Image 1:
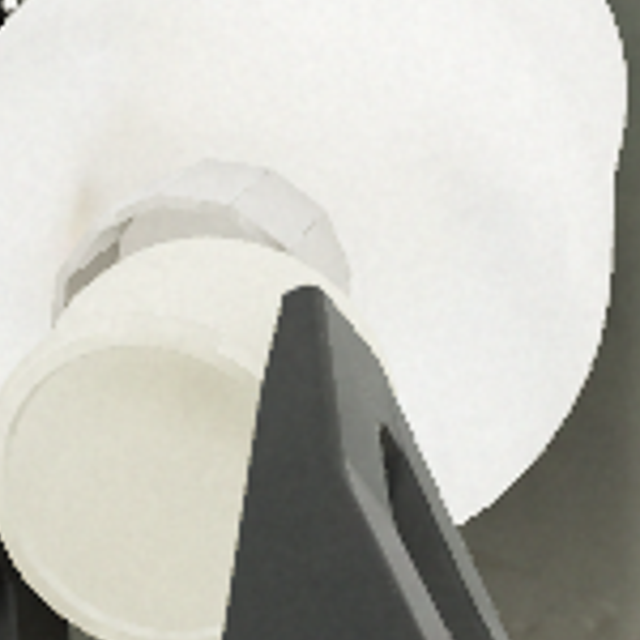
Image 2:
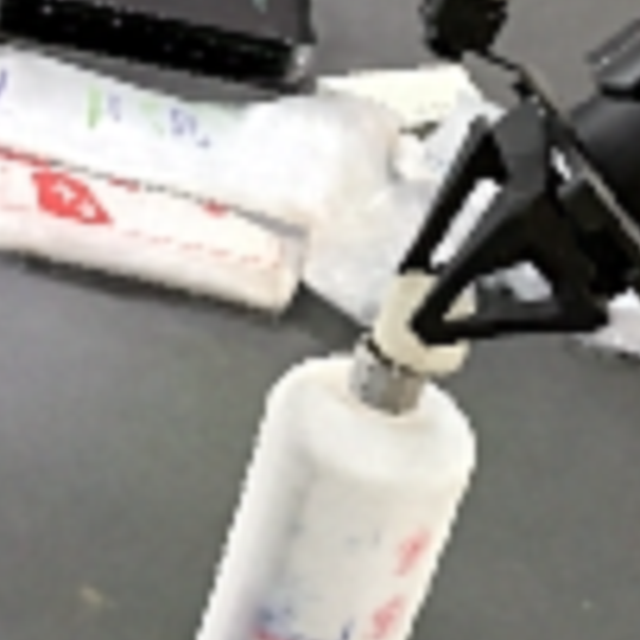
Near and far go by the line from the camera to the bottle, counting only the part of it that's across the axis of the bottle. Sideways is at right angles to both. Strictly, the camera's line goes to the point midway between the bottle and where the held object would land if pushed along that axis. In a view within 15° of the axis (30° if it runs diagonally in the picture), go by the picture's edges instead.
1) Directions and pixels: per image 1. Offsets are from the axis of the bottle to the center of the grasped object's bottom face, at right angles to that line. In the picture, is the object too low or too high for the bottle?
It's too low in the picture.
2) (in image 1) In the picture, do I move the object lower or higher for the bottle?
Move it higher in the picture.
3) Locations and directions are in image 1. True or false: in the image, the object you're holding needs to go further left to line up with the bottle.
True
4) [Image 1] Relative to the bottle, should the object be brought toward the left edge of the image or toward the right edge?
It should be brought toward the left edge.
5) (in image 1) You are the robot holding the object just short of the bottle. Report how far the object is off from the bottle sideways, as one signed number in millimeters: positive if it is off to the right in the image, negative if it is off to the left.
+5.7 mm
